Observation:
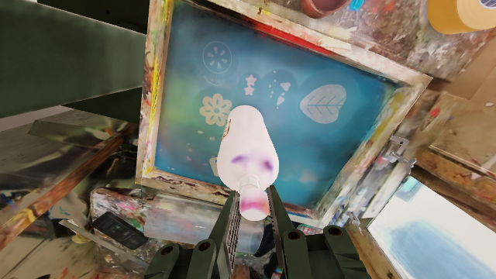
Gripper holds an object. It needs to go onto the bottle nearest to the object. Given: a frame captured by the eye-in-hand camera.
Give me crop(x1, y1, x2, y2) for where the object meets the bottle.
crop(200, 150, 300, 250)
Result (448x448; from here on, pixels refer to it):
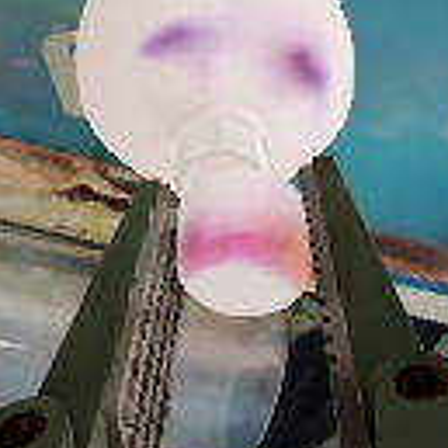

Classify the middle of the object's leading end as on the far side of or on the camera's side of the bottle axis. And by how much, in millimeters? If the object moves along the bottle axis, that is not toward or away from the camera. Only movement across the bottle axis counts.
4.8 mm to the camera's side

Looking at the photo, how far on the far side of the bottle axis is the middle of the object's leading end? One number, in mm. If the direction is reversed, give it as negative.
-4.8
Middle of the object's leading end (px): (242, 215)
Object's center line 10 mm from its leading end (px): (244, 252)
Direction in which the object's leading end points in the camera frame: [-0.01, -0.44, 0.90]
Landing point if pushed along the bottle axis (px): (239, 170)
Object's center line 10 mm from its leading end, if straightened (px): (245, 251)
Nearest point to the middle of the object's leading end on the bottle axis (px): (223, 233)
